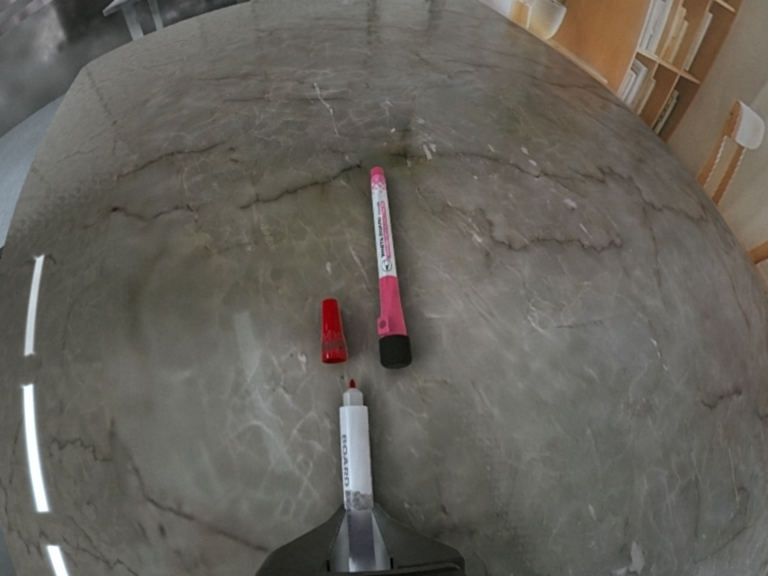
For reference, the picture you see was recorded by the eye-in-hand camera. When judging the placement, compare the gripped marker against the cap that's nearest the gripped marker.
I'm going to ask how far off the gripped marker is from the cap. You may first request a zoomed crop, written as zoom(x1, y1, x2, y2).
zoom(280, 330, 400, 450)
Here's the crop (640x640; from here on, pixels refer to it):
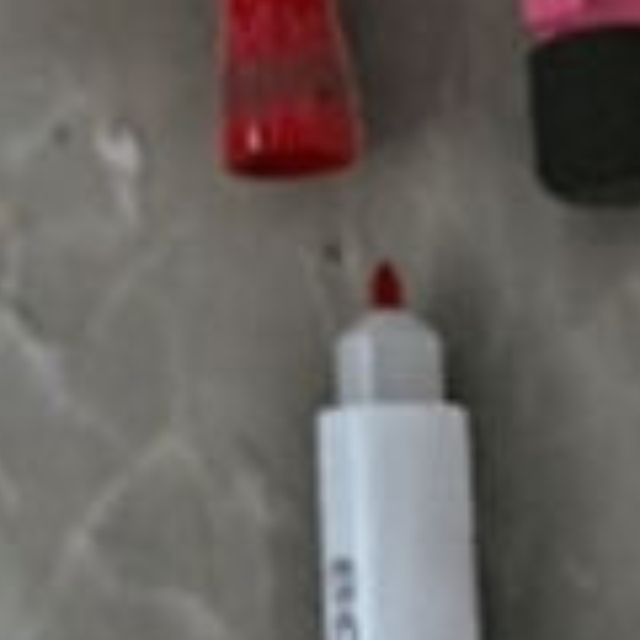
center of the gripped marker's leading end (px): (385, 259)
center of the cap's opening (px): (292, 164)
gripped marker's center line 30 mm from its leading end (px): (399, 568)
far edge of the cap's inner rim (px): (295, 179)
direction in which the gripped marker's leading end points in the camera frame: [-0.07, -0.89, 0.45]
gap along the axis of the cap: 10.0 mm
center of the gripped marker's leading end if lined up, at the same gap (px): (302, 264)
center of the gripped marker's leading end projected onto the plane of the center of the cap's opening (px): (374, 161)

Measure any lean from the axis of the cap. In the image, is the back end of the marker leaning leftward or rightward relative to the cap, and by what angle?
Leftward, 4°

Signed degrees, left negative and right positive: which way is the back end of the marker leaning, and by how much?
-4°

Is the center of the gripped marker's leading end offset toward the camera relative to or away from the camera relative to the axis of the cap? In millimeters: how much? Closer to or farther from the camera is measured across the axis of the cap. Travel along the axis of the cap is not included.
away, 1.7 mm

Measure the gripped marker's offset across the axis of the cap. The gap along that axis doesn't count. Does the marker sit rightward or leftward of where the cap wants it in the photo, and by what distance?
Rightward, 8.0 mm

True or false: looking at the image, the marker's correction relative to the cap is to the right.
False

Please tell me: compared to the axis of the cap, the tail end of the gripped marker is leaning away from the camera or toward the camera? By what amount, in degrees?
toward, 1°
